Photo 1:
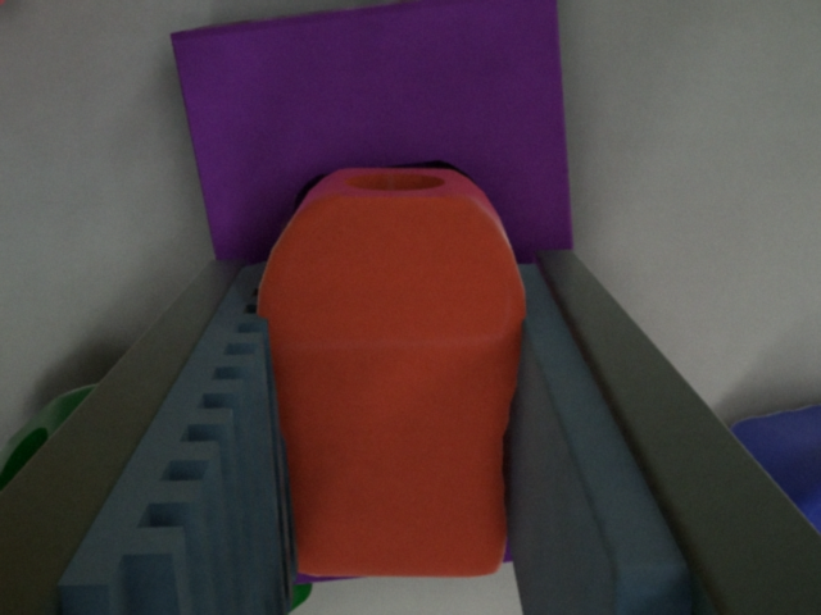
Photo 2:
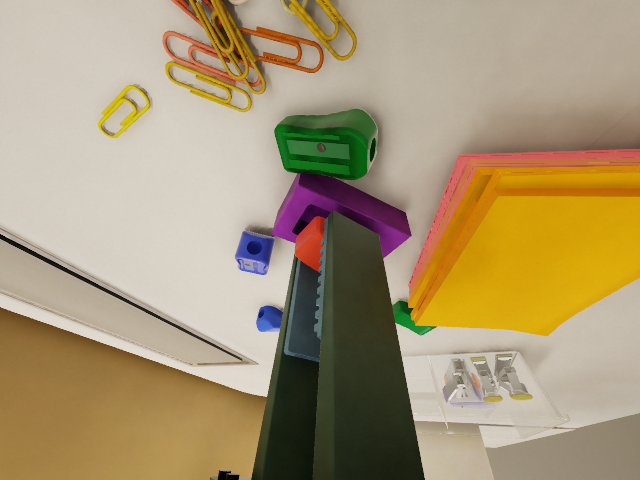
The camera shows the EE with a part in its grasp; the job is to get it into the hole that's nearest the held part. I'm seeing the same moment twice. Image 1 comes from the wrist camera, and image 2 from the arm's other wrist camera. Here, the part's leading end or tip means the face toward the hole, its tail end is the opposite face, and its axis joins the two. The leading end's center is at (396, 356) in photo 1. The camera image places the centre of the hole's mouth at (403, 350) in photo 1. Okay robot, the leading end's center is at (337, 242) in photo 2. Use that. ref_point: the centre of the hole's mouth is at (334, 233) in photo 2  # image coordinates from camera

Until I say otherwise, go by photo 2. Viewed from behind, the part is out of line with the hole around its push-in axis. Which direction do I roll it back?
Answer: Counterclockwise
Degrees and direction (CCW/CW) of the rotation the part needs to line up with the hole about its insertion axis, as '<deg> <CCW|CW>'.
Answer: 7 CCW
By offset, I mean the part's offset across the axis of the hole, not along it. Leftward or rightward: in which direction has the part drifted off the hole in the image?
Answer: Rightward
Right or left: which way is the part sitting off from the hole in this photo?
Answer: right
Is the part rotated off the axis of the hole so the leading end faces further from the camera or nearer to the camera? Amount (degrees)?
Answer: Nearer, 1°
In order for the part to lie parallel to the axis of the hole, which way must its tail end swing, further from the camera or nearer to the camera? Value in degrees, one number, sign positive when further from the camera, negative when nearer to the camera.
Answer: -1
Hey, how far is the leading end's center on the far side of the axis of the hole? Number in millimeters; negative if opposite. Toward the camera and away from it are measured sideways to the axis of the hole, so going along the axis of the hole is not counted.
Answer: 0.5
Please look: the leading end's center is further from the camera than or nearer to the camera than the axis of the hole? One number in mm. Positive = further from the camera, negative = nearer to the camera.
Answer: 0.5
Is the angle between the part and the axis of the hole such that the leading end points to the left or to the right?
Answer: Left
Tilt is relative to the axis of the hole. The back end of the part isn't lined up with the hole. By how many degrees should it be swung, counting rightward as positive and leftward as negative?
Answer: -2°
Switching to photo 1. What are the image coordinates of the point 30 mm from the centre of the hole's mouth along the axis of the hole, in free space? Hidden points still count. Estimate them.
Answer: (400, 519)
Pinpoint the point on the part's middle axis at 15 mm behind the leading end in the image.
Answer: (392, 424)
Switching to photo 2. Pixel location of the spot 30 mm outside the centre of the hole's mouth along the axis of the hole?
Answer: (332, 289)
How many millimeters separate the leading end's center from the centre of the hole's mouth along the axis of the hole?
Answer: 5.2 mm
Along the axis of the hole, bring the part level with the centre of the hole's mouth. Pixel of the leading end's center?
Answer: (338, 233)
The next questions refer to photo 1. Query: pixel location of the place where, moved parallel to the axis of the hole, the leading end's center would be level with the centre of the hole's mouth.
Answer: (397, 335)
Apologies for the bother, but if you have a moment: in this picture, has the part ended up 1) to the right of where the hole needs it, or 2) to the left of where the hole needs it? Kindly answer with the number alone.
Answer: 2
